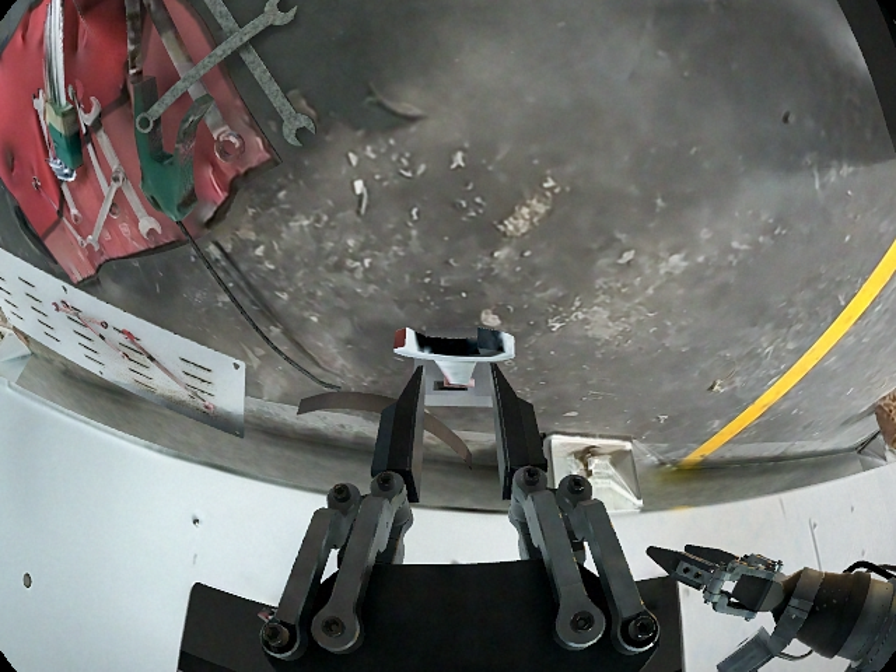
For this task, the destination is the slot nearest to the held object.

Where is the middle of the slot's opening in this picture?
(450, 386)

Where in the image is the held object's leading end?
(459, 383)

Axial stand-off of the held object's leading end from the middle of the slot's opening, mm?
Unclear from this far: roughly 0 to 18 mm. A closer look would help.

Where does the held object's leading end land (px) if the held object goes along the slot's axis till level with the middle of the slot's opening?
(459, 384)

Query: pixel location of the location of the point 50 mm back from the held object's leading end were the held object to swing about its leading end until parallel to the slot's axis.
(455, 363)

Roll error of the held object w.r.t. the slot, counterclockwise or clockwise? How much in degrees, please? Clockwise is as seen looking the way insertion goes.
Clockwise, 1°

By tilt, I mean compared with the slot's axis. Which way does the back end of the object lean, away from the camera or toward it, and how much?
Toward the camera, 13 degrees.

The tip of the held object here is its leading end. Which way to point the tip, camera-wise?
Toward the camera.

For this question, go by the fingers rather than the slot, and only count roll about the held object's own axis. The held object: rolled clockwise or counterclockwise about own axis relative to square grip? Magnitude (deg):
Clockwise, 5°

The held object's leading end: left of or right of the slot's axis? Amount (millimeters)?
Right, 7.3 mm

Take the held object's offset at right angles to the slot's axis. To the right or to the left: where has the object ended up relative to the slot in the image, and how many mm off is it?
To the right, 7.3 mm
